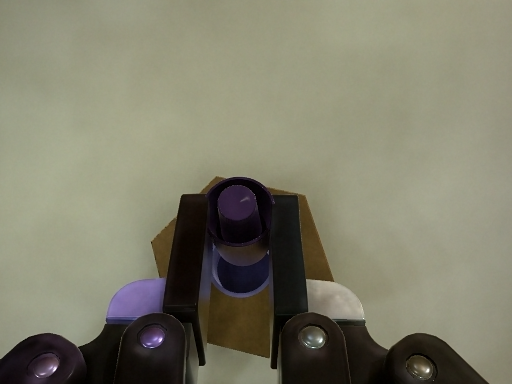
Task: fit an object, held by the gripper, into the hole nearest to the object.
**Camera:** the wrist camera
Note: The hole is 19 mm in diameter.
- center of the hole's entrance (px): x=241, y=262
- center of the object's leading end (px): x=243, y=239
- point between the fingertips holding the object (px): x=238, y=221
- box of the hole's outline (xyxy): [210, 232, 271, 293]
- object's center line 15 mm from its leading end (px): x=240, y=221
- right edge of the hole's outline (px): x=271, y=262
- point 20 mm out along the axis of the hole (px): x=235, y=251
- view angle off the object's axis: 19°

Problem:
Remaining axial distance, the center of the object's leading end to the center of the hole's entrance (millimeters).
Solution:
Hard to tell from nearly end-on: roughly 4 to 21 mm. A look from the side would settle it.
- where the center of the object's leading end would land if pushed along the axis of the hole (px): x=246, y=248
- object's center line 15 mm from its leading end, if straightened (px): x=239, y=229

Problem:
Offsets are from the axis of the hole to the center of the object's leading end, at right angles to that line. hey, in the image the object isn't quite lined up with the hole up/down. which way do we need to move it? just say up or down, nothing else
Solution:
down

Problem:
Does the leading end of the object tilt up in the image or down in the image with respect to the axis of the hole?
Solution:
down

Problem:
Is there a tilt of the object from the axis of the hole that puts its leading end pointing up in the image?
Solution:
no
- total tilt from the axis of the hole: 8°
